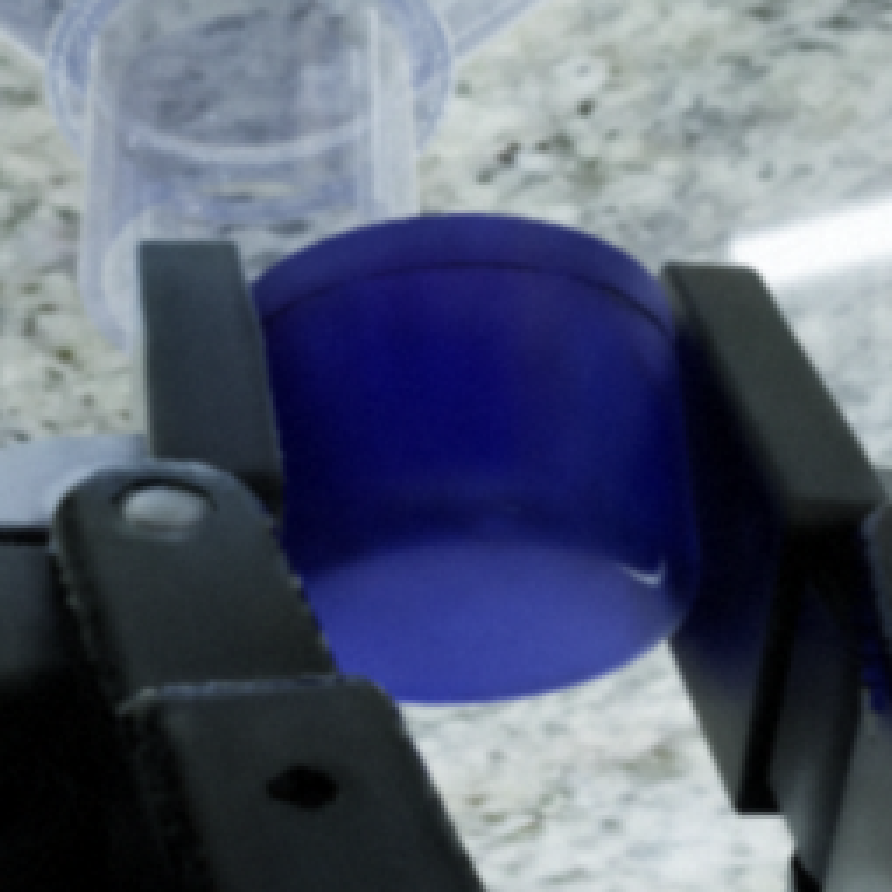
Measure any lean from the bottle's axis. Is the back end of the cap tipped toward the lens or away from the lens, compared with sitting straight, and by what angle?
Away from the lens, 8°
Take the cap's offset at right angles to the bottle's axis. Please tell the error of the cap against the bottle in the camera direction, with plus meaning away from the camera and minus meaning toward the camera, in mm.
-2.3 mm
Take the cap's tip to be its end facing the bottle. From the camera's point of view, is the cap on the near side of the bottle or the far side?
The near side.
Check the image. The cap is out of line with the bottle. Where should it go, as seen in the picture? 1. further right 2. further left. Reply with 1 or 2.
2
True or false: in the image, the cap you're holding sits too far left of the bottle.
False
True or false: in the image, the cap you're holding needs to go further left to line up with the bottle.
True
